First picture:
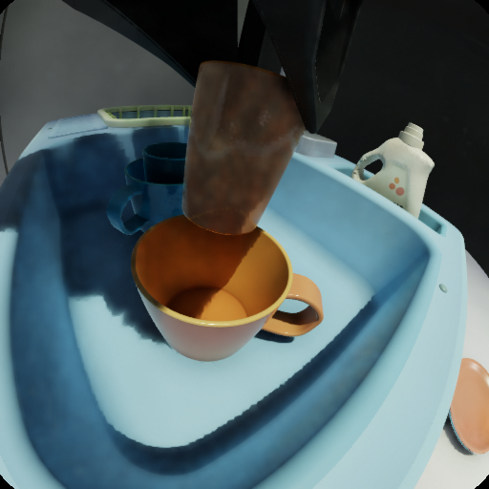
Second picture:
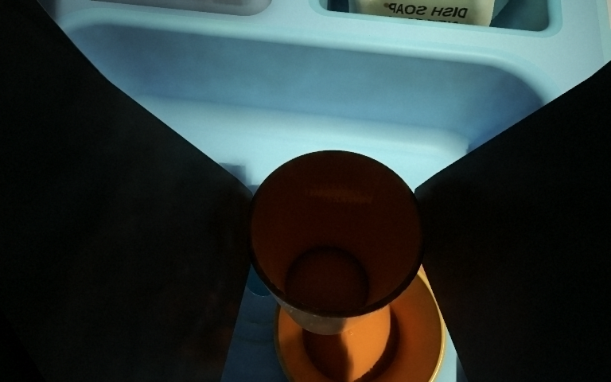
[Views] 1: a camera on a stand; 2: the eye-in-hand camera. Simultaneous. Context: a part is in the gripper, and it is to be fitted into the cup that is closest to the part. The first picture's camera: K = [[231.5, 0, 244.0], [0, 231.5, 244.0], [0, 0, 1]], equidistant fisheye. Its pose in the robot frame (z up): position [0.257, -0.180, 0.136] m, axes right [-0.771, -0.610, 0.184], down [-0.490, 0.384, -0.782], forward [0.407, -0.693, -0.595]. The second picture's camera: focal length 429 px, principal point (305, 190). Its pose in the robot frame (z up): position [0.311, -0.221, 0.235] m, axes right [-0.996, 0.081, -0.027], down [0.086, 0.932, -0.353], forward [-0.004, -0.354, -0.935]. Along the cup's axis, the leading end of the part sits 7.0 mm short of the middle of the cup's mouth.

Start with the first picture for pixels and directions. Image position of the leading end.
(219, 214)
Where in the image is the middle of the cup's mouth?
(213, 254)
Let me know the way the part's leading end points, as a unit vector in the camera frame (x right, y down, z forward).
[-0.29, 0.81, 0.51]
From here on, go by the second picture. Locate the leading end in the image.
(326, 288)
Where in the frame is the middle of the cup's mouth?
(359, 325)
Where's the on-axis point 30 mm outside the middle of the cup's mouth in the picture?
(369, 319)
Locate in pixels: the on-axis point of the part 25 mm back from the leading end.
(329, 264)
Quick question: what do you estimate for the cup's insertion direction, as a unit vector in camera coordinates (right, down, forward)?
[0.03, 0.35, 0.94]
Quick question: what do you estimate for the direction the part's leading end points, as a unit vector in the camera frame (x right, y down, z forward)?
[0.00, 0.47, 0.88]
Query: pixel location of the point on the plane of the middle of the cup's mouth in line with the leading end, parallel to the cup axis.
(325, 291)
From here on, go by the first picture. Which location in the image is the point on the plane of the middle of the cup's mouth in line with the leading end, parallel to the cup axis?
(217, 229)
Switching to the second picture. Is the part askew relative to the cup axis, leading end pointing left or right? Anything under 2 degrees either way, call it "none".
none
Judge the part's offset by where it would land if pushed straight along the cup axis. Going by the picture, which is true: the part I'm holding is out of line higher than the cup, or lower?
higher
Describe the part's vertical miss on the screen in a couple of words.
Too far up
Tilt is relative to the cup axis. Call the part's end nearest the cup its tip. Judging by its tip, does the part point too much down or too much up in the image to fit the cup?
down
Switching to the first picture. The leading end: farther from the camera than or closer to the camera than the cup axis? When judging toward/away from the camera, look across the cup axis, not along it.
farther
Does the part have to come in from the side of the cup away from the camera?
Yes
